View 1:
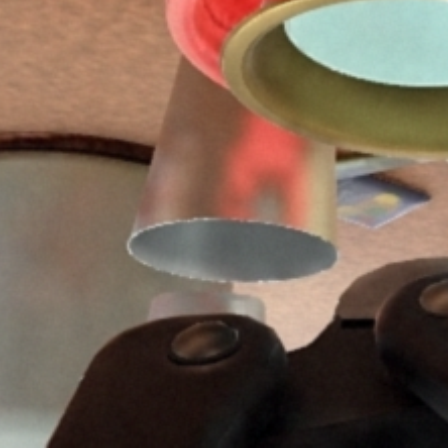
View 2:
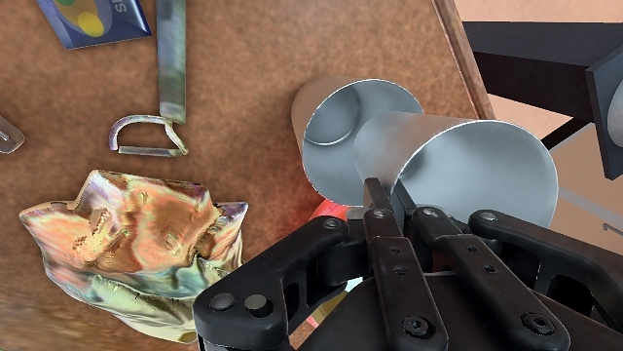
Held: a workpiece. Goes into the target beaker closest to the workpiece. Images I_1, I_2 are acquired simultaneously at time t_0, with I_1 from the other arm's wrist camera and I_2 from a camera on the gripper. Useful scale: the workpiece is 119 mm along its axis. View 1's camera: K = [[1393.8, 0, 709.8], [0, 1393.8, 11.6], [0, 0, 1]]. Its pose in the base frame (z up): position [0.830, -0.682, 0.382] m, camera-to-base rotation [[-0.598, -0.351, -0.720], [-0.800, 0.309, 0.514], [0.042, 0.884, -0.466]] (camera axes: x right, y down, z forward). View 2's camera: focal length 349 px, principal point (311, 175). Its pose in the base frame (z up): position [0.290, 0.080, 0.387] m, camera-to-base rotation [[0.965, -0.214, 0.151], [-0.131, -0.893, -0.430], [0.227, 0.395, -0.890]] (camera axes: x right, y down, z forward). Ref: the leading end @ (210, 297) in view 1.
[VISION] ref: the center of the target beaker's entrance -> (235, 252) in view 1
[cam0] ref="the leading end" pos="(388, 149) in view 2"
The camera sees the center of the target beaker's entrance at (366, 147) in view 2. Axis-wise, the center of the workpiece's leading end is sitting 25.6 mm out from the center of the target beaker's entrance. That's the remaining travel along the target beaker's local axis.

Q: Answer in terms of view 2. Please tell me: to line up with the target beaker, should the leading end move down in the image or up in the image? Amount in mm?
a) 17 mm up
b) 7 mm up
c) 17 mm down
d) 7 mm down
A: d
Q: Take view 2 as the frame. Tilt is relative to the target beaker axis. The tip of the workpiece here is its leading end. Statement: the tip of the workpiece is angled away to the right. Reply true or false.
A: true
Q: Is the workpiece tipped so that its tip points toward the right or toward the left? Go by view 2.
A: Its tip points toward the right.
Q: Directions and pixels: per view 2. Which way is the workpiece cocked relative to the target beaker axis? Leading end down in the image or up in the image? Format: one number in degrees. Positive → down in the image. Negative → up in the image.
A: 6
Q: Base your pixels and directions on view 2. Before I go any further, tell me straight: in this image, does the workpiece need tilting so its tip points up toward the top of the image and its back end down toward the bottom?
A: Yes
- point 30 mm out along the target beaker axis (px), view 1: (229, 305)
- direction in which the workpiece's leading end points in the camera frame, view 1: [0.00, -0.95, 0.32]
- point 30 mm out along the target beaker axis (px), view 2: (381, 160)
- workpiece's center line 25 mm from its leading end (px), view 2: (400, 157)
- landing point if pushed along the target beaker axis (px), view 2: (375, 139)
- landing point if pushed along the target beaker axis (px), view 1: (215, 251)
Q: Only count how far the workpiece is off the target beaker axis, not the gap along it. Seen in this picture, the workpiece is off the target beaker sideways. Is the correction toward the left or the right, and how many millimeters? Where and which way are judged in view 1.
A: Toward the right, 10 mm
